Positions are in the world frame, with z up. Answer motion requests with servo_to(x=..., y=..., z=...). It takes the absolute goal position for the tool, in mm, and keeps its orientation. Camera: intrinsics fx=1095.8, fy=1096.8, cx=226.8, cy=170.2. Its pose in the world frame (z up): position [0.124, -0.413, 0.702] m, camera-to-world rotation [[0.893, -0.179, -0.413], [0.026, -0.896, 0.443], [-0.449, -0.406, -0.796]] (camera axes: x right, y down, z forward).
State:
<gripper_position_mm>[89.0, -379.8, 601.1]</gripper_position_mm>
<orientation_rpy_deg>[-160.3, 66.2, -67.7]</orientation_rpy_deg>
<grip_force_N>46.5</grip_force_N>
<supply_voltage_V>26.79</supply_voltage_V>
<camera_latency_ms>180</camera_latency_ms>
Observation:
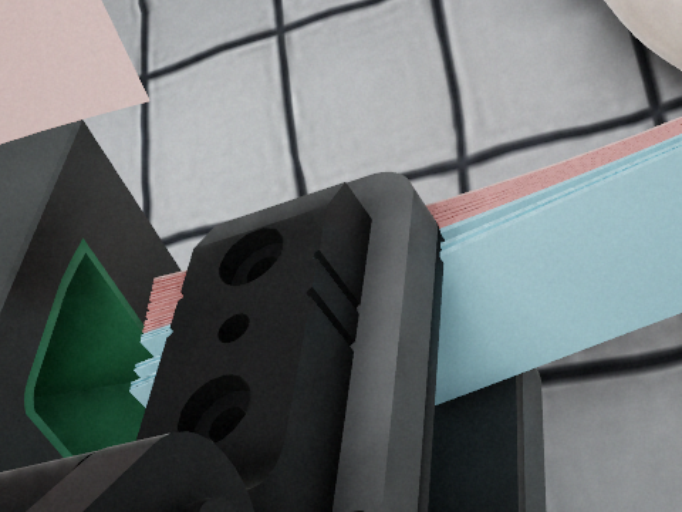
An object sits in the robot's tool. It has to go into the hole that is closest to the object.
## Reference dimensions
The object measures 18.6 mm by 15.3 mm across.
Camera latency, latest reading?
180 ms
